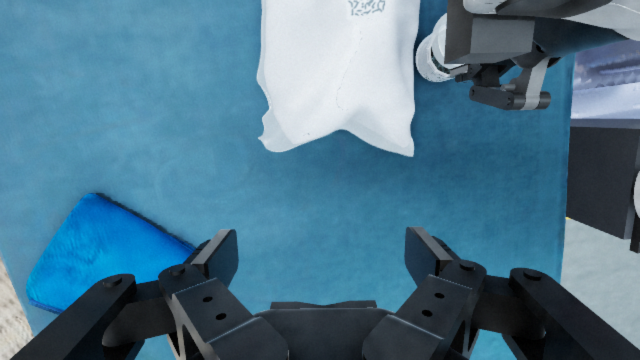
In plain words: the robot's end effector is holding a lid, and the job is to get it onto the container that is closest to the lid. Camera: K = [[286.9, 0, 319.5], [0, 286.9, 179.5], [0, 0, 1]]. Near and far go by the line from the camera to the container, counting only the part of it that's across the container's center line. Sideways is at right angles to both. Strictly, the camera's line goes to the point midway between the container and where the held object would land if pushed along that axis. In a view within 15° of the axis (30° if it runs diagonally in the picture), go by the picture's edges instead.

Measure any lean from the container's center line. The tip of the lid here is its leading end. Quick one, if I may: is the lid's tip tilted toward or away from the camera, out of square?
Toward

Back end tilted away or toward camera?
away

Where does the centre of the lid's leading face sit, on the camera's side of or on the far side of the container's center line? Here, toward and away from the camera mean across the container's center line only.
Far side
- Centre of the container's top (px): [453, 50]
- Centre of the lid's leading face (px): [457, 40]
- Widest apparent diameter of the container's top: 53 px
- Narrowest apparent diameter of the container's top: 47 px
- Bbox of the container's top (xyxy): [429, 24, 477, 75]
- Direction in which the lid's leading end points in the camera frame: [-0.13, -0.21, 0.97]
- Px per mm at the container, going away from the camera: 1.1
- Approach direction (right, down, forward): [-0.01, -0.21, 0.98]
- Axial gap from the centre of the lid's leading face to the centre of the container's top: 3 mm
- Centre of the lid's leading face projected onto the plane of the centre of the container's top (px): [456, 41]
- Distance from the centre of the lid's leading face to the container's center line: 9 mm
